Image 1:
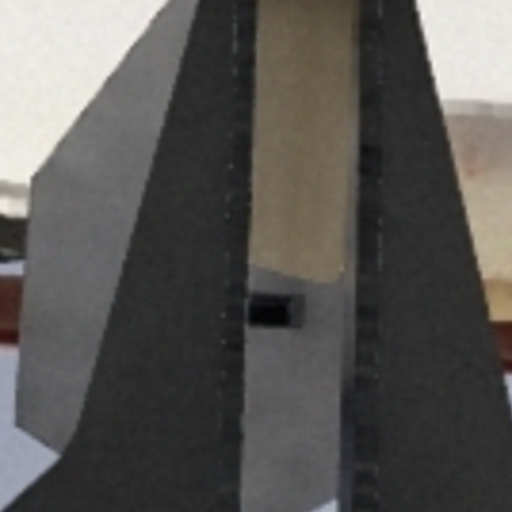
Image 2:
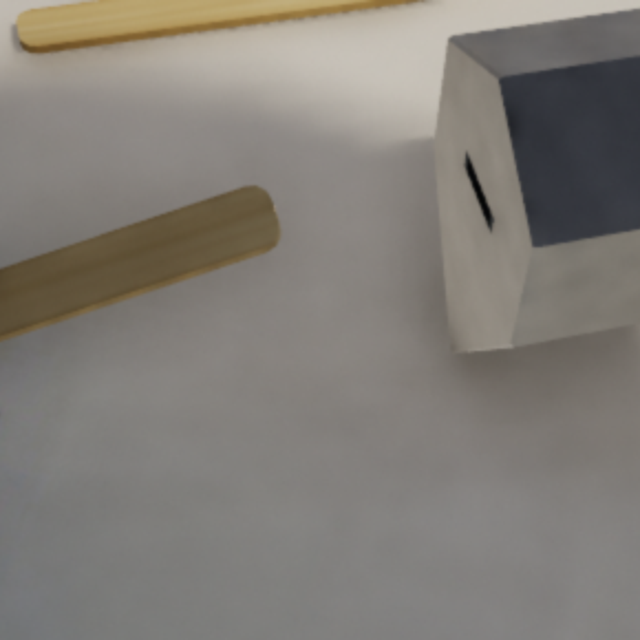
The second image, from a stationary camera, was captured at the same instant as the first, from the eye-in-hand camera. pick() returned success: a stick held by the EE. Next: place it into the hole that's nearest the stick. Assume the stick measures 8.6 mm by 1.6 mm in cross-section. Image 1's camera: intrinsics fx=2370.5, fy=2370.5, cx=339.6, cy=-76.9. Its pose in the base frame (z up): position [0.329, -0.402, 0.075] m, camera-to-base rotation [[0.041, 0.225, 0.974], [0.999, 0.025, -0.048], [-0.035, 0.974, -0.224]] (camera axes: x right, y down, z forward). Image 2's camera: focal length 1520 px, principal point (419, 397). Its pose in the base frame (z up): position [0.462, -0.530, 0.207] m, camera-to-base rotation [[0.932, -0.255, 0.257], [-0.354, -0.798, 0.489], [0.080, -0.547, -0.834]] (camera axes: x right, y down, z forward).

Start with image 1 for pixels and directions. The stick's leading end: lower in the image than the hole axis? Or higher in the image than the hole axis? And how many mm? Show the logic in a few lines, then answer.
Leading end at (284, 261), hole at (234, 308)
Gap along the axis ≈ 25.1 mm
Pushed straight in, it lands at (279, 287)
Its miss has a component of 21.4 px toward the top of the picture
Scale that way ≈ 12.38 px/mm
Offset = 21.4 / 12.38 = 1.7 mm
Answer: Higher, 1.7 mm
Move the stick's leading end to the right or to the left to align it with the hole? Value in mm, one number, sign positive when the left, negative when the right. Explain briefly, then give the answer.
Leading end at (284, 261), hole at (234, 308)
Gap along the axis ≈ 25.1 mm
Pushed straight in, it lands at (279, 287)
Its miss has a component of 44.8 px to the right
Scale that way ≈ 12.26 px/mm
Offset = 44.8 / 12.26 = 3.7 mm
Answer: 3.7
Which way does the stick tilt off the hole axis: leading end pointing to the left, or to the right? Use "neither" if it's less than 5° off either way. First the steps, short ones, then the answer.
Leading end at (284, 261)
30 mm back along its center line: (297, 98)
If it were straight, that would be at (292, 219)
The difference has a component of 4.2 px to the right
At about 16.78 px/mm, that's 4.2 / 16.78 = 0.3 mm
Its tail end leans asin(0.3 / 30) = 1° that way, so its leading end points to the left
Answer: neither
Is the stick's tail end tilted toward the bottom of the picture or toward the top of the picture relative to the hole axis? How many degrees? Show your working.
Leading end at (284, 261)
30 mm back along its center line: (297, 98)
If it were straight, that would be at (292, 219)
The difference has a component of 123.6 px toward the top of the picture
At about 16.73 px/mm, that's 123.6 / 16.73 = 7.4 mm
Its tail end leans asin(7.4 / 30) = 14° that way, so its leading end points toward the bottom of the picture
Answer: Up, 14°
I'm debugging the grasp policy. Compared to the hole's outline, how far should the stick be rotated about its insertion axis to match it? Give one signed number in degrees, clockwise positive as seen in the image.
-14°
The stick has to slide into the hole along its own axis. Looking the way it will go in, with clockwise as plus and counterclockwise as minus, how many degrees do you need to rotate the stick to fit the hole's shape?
-14°
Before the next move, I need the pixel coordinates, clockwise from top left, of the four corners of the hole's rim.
(177, 291), (291, 296), (290, 325), (176, 320)
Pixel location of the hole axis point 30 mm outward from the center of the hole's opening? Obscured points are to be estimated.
(232, 281)
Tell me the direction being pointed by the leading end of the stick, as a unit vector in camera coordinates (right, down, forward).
[-0.05, 0.46, 0.89]
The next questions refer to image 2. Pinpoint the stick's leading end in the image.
(275, 212)
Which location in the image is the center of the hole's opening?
(478, 191)
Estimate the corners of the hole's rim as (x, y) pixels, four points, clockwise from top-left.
(468, 158), (491, 213), (488, 226), (466, 170)
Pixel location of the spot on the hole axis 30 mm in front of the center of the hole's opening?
(243, 231)
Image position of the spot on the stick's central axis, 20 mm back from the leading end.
(122, 264)
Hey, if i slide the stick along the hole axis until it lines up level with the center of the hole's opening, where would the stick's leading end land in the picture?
(468, 180)
